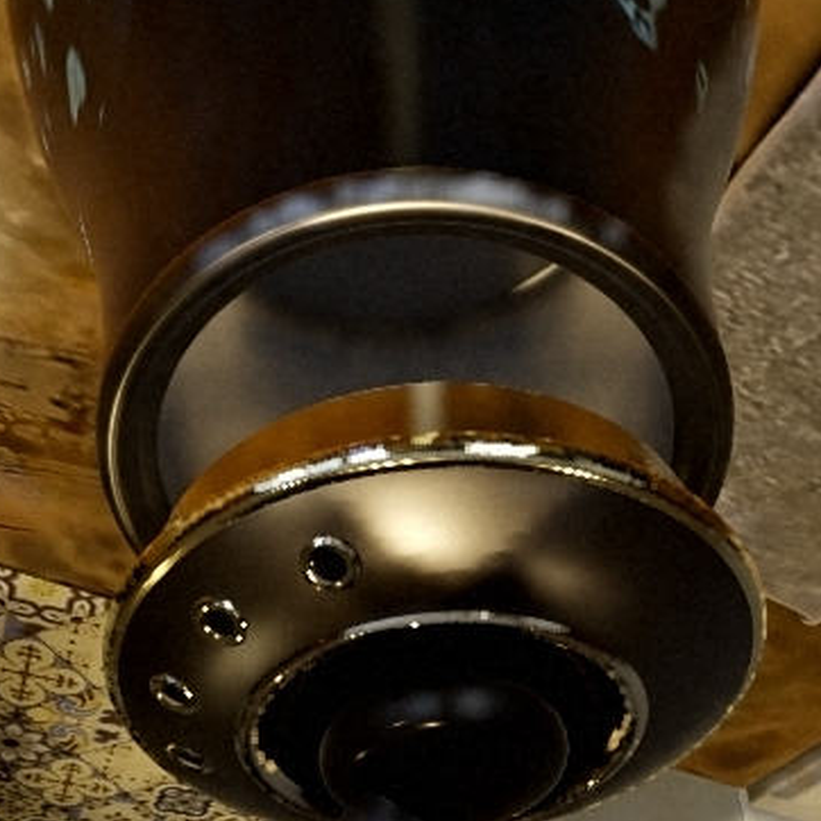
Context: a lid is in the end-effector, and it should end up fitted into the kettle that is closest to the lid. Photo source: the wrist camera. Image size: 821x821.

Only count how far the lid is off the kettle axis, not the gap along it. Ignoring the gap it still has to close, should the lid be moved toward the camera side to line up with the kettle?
No
